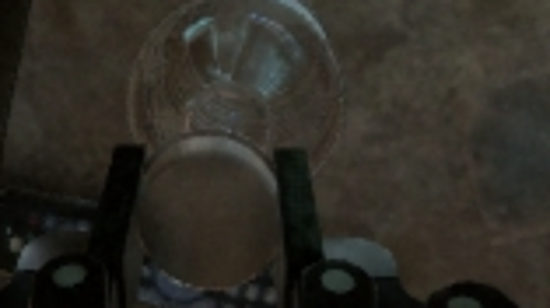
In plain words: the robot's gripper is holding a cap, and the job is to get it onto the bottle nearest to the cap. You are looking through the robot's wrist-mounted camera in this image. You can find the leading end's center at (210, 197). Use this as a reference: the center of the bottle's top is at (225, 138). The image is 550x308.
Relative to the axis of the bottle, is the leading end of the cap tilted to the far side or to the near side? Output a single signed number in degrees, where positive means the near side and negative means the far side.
-1
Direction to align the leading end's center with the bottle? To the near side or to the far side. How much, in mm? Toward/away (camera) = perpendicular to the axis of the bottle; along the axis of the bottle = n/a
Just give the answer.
Near side, 4.4 mm
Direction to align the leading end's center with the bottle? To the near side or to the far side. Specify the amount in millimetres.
Near side, 4.4 mm
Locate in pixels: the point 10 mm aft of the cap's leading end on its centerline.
(205, 214)
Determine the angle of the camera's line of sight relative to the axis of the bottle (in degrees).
16°
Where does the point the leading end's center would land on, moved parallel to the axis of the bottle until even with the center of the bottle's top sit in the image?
(221, 154)
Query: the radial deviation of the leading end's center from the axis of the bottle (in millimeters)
4.4 mm
